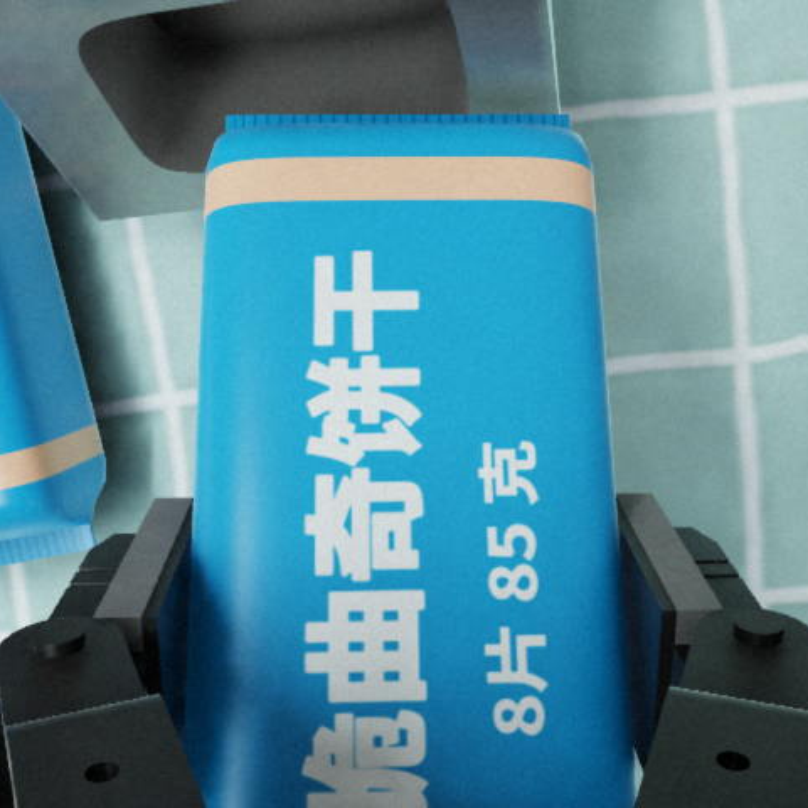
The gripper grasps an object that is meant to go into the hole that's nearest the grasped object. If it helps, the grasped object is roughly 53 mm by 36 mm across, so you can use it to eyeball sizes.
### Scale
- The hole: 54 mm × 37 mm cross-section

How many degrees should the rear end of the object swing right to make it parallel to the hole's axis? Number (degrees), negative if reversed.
-1

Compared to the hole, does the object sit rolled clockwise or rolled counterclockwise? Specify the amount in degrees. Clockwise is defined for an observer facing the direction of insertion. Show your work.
Across its leading end, its midline runs from [237, 116] to [558, 115]
Matched to the hole, that would run from [244, 132] to [559, 98]
So it's rolled about 11° clockwise
Answer: clockwise, 11 deg

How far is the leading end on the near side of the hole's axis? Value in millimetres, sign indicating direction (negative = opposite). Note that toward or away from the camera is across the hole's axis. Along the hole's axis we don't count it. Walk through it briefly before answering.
Leading end at [398, 115], hole at [284, 88]
Gap along the axis ≈ 4.2 mm
Pushed straight in, it lands at [398, 93]
Its miss has a component of 0.7 px to the far side
Scale that way ≈ 4.37 px/mm
Offset = 0.7 / 4.37 = 0.2 mm
Answer: -0.2

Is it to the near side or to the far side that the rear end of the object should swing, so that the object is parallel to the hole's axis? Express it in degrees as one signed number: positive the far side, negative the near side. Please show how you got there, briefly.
Leading end at [398, 115]
50 mm back along its center line: [403, 440]
If it were straight, that would be at [402, 426]
The difference has a component of 17.1 px to the far side
At about 2.88 px/mm, that's 17.1 / 2.88 = 5.9 mm
Its rear end leans asin(5.9 / 50) = 7° that way, so its leading end points to the near side
Answer: -7

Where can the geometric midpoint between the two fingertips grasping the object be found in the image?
[405, 571]

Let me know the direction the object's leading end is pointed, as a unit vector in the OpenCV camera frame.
[-0.02, -0.96, 0.29]

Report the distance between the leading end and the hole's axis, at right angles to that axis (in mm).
17.0 mm
